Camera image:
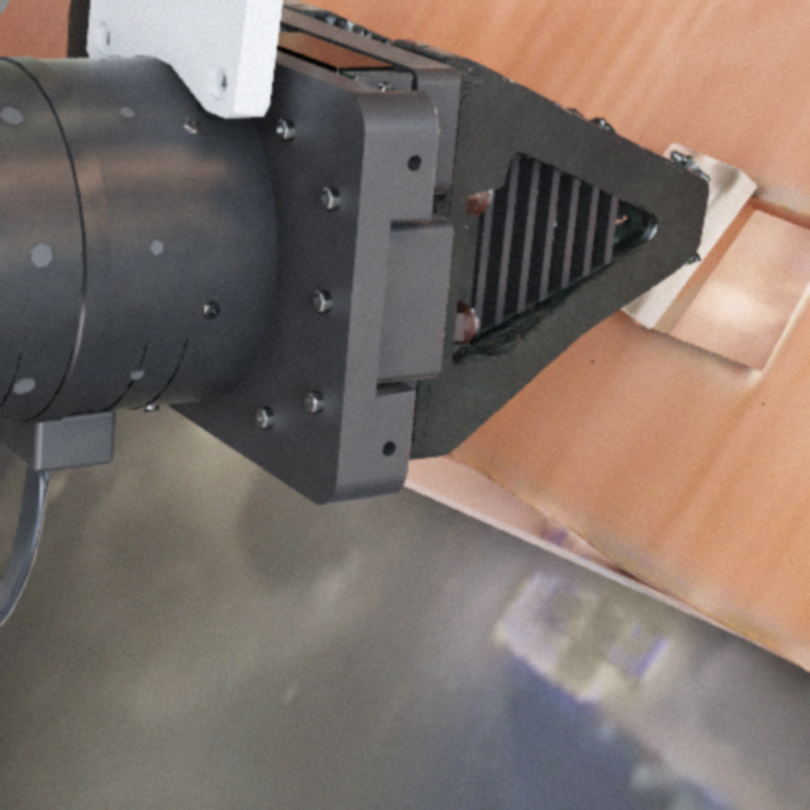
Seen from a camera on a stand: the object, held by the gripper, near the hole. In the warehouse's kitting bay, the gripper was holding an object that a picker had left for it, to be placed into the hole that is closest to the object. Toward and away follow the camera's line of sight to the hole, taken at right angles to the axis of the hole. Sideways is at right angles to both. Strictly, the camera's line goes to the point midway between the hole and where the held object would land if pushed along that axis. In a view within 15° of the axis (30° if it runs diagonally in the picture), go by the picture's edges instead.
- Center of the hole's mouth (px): (738, 273)
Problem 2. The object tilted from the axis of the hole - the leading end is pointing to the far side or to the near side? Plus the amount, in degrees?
Far side, 1°
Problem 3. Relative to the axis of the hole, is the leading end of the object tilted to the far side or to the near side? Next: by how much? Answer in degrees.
Far side, 1°
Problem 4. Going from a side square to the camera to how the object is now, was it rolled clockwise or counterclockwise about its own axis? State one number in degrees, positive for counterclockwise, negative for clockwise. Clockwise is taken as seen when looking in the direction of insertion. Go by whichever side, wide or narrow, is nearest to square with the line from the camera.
6
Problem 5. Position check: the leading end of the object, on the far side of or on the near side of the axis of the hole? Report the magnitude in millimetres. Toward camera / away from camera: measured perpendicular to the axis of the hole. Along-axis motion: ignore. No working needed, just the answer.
Far side, 17.4 mm
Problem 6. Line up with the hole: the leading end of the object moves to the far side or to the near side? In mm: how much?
Near side, 17.4 mm
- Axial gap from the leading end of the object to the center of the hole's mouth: 3.2 mm
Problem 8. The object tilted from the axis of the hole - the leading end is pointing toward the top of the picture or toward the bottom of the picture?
Down
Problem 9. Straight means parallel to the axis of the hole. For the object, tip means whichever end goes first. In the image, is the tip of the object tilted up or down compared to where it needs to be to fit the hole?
down
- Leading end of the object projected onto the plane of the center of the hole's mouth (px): (682, 247)
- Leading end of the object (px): (672, 239)
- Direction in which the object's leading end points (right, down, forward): [0.65, 0.45, 0.61]
